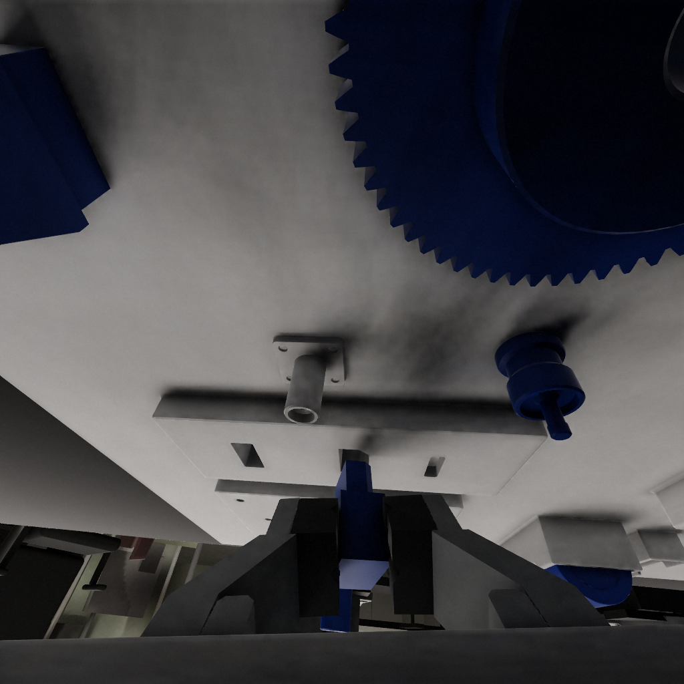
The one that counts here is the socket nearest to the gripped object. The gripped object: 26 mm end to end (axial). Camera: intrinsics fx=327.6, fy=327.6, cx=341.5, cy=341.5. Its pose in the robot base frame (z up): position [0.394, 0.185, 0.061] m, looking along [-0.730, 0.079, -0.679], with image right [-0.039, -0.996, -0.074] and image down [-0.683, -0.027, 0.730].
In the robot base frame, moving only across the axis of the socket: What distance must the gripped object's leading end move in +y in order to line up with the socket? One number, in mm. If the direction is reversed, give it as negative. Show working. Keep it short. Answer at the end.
Move right ≈ 0.2 mm, along [-0.03, -1.00, 0.00]
Move away from the camera ≈ 7.5 mm, along [-1.00, 0.03, 0.00]
y: 0.2 × -1.0 + 7.5 × 0.03 = 0.0 mm
Answer: 0.0

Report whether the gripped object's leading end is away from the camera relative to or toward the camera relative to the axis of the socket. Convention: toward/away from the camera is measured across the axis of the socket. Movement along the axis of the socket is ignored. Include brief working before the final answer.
Leading end at (353, 475), socket at (354, 462)
Gap along the axis ≈ 7.5 mm
Pushed straight in, it lands at (354, 452)
Its miss has a component of 9.5 px toward the camera
Scale that way ≈ 1.27 px/mm
Offset = 9.5 / 1.27 = 7.5 mm
Answer: Toward

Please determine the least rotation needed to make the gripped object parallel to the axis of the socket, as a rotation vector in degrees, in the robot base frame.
[-5, -9, 0]

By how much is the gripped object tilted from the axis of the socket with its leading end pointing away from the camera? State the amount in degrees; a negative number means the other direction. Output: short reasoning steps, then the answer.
If it were straight, the gripped object would be seen about 69° from end-on
It's seen about 60° from end-on
Its rear end leans 69 - 60 = 9° toward the camera, so its leading end points away from the camera
Answer: +9

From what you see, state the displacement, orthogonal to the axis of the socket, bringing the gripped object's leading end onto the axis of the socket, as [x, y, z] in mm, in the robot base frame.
[-7.5, 0.1, 0.0]

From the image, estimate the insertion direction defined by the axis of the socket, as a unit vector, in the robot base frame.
[0.00, 0.00, -1.00]

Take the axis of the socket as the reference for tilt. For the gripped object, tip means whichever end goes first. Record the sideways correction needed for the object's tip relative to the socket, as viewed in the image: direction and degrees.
Right, 5°

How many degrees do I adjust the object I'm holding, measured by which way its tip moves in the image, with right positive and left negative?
5°
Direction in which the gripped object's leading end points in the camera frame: [-0.01, -0.62, 0.79]
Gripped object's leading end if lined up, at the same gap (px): (353, 484)
